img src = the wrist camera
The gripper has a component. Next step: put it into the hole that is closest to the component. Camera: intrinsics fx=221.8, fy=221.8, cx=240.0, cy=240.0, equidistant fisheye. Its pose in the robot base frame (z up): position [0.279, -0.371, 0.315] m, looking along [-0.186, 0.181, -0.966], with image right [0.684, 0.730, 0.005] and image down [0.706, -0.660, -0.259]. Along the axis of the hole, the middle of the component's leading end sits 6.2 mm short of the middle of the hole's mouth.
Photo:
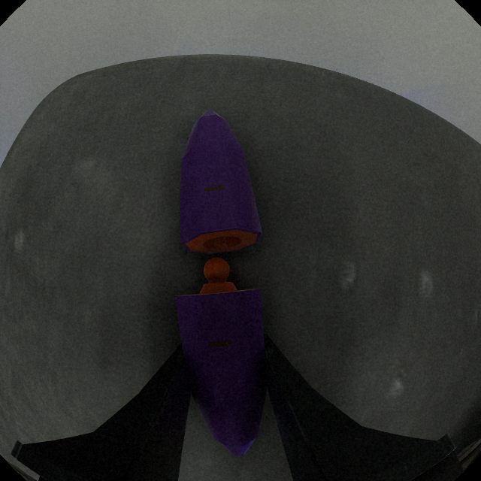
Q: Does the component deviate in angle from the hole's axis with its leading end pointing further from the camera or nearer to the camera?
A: Nearer

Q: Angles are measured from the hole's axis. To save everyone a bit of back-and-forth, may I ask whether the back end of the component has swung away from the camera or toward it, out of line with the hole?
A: Away

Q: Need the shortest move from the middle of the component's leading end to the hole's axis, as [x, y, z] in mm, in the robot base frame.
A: [2.1, 2.9, -0.4]

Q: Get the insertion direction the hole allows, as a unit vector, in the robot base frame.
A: [-0.81, 0.58, -0.02]

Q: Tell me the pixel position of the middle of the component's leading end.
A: (215, 257)

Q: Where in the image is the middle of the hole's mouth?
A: (222, 242)

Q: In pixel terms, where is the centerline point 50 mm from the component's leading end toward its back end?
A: (227, 371)

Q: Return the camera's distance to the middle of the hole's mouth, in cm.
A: 9.7 cm

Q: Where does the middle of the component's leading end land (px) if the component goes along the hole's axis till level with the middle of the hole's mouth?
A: (214, 243)

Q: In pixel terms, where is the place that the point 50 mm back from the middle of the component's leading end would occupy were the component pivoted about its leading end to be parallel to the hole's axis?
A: (230, 373)
